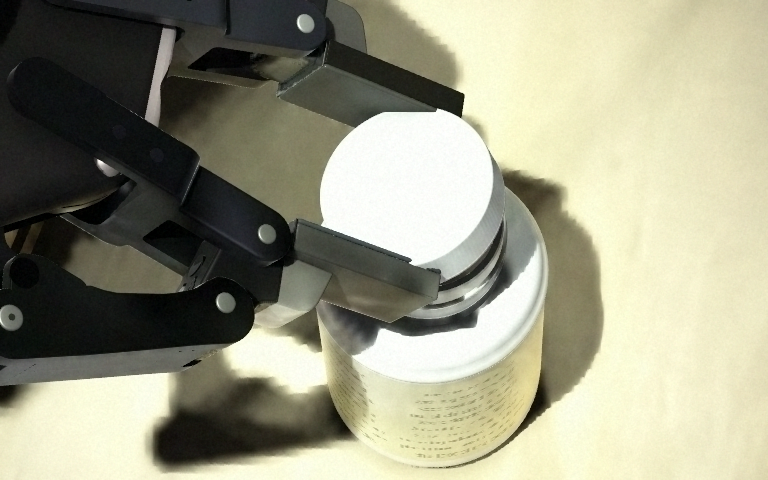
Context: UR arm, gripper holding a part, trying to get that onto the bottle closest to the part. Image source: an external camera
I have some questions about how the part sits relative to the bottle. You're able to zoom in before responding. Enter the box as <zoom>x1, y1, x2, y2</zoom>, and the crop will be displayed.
<zoom>240, 10, 560, 330</zoom>
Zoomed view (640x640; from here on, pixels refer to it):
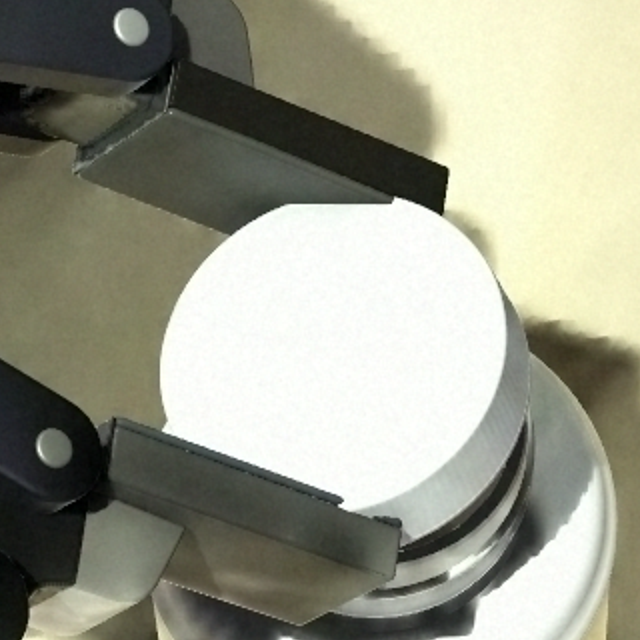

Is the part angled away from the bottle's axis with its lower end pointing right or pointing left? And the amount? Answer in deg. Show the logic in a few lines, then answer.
Lower end at (356, 393)
10 mm back along its center line: (333, 354)
If it were straight, that would be at (354, 356)
The difference has a component of 20.4 px left
At about 9.13 px/mm, that's 20.4 / 9.13 = 2.2 mm
Its back end leans asin(2.2 / 10) = 13° that way, so its lower end points right
Answer: 13 degrees right

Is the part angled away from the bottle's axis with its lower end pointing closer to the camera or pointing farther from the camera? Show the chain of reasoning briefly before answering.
Lower end at (356, 393)
10 mm back along its center line: (333, 354)
If it were straight, that would be at (354, 356)
The difference has a component of 3.2 px farther from the camera
At about 8.29 px/mm, that's 3.2 / 8.29 = 0.4 mm
Its back end leans asin(0.4 / 10) = 2° that way, so its lower end points closer to the camera
Answer: closer

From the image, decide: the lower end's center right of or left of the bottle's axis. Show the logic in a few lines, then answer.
Lower end at (356, 393), bottle at (373, 425)
Gap along the axis ≈ 8.5 mm
Pushed straight on, it lands at (357, 424)
Its miss has a component of 15.9 px left
Scale that way ≈ 8.86 px/mm
Offset = 15.9 / 8.86 = 1.8 mm
Answer: left
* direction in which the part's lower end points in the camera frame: [0.26, 0.41, 0.87]
